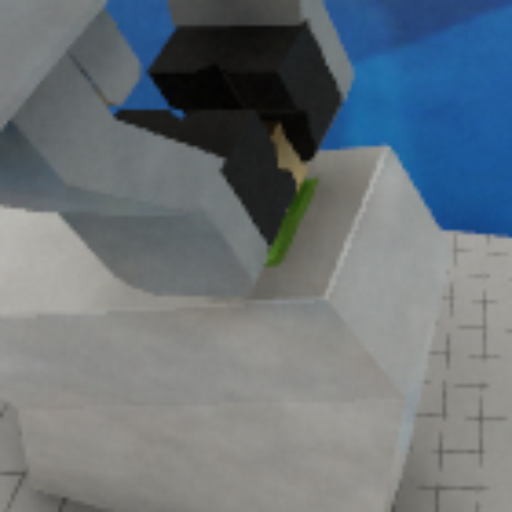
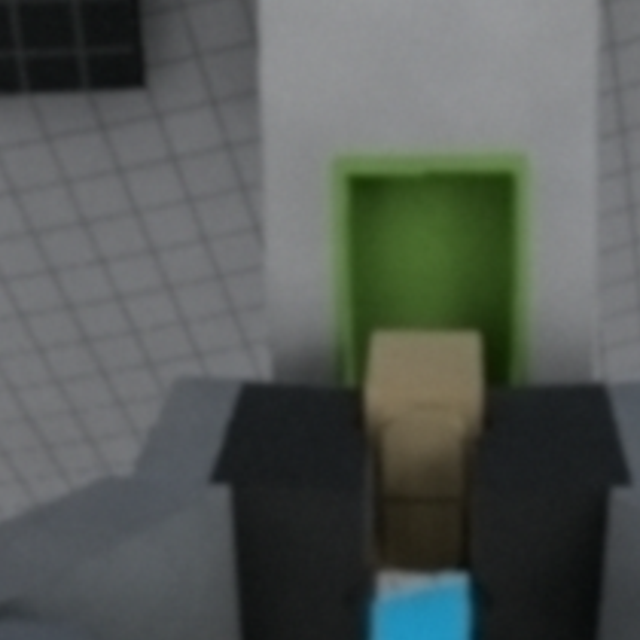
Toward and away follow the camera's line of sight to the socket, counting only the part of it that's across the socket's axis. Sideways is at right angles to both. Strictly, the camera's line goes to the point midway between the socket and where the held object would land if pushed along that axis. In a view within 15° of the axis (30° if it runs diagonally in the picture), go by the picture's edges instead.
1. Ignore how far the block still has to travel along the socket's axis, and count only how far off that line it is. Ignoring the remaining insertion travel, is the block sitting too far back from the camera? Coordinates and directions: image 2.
Yes.

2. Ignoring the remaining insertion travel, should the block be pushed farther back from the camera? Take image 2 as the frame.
No.

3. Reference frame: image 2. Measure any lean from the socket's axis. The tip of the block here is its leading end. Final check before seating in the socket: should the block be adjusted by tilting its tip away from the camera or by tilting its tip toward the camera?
It should be adjusted by tilting its tip 4.5° away from the camera.

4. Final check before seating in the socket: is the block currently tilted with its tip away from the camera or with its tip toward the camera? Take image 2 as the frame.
It is tilted with its tip 4.5° toward the camera.
